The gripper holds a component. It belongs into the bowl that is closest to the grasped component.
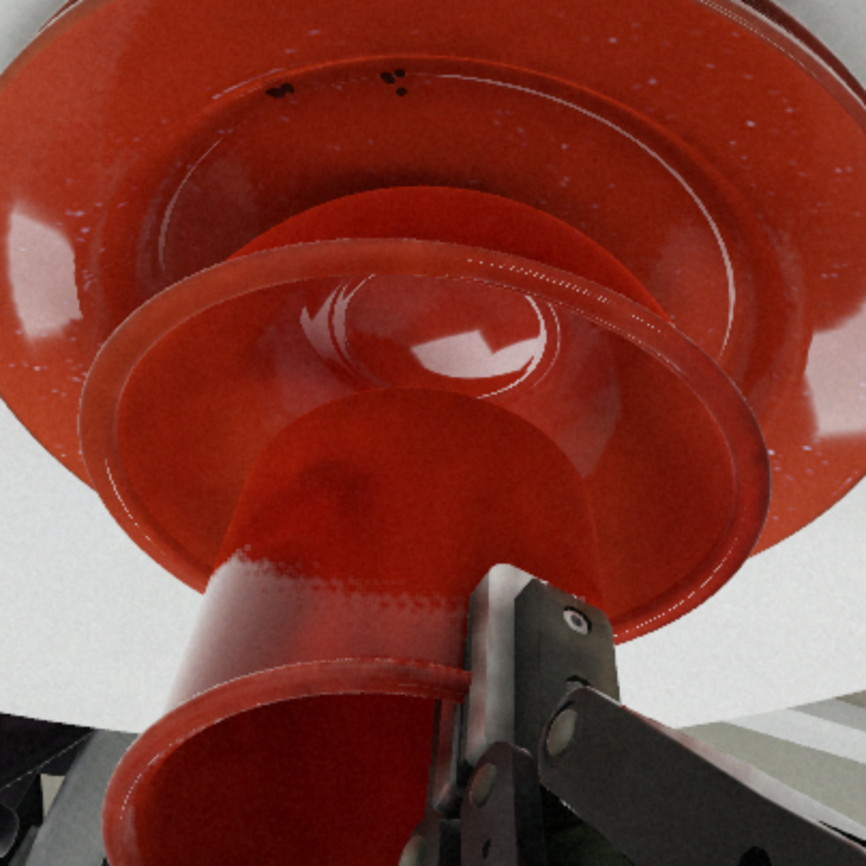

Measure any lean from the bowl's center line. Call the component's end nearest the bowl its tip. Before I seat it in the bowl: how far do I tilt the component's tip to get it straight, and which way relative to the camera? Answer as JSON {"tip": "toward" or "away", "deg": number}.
{"tip": "toward", "deg": 14}

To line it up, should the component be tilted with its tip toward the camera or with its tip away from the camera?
Tilt it 14° with its tip toward the camera.

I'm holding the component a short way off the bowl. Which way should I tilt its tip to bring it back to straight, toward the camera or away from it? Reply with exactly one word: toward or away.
toward

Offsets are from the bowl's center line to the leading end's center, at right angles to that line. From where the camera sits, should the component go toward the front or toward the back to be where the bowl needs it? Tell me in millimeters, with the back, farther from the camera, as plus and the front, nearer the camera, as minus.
+11.7 mm

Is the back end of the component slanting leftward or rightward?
It slants rightward.
